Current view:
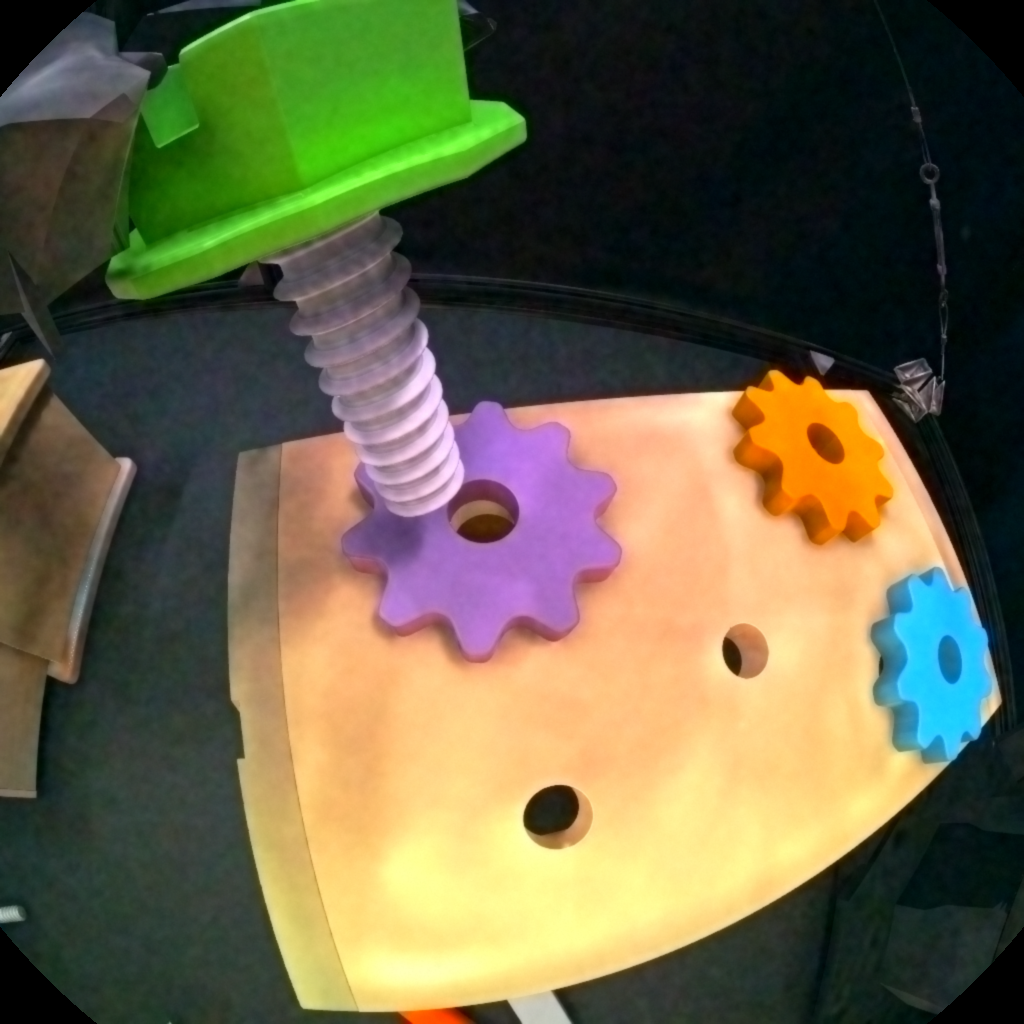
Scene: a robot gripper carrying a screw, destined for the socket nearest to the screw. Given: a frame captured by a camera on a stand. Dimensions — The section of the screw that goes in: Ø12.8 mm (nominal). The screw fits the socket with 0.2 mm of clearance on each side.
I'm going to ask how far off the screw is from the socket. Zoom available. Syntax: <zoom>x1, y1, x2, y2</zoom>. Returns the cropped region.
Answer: <zoom>190, 90, 680, 580</zoom>
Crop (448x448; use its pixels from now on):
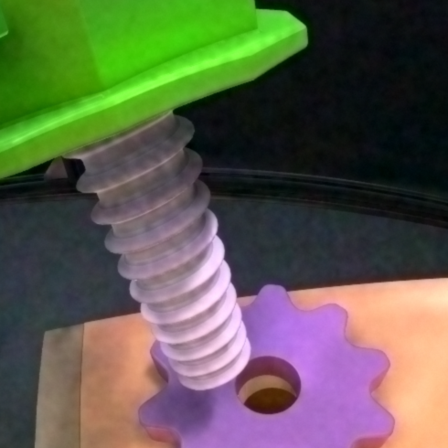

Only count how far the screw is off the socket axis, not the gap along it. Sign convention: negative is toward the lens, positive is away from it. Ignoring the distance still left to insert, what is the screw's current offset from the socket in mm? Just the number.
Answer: -5

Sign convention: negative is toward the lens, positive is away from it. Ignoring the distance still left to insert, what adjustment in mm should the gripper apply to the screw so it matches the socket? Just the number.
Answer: 5

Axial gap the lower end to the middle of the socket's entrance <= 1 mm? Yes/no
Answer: No

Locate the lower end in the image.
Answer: (211, 366)

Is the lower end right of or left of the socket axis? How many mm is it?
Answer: Left, 10 mm

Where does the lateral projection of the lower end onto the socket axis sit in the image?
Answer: (270, 338)

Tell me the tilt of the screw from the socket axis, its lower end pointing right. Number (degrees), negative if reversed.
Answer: 8

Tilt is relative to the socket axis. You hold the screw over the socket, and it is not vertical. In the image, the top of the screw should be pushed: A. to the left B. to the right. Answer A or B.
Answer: B

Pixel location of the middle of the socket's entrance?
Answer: (268, 383)

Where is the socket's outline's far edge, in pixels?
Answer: (265, 355)

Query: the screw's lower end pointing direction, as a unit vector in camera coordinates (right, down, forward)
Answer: [0.07, 0.50, 0.86]

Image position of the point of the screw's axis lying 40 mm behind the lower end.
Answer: (119, 138)

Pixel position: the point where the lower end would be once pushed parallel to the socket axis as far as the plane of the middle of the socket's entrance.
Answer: (219, 408)

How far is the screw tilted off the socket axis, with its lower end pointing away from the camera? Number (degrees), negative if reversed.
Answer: -4

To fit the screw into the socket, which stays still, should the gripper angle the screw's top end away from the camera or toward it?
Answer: Angle the top end 4 degrees toward the camera.

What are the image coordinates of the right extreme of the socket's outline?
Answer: (300, 381)
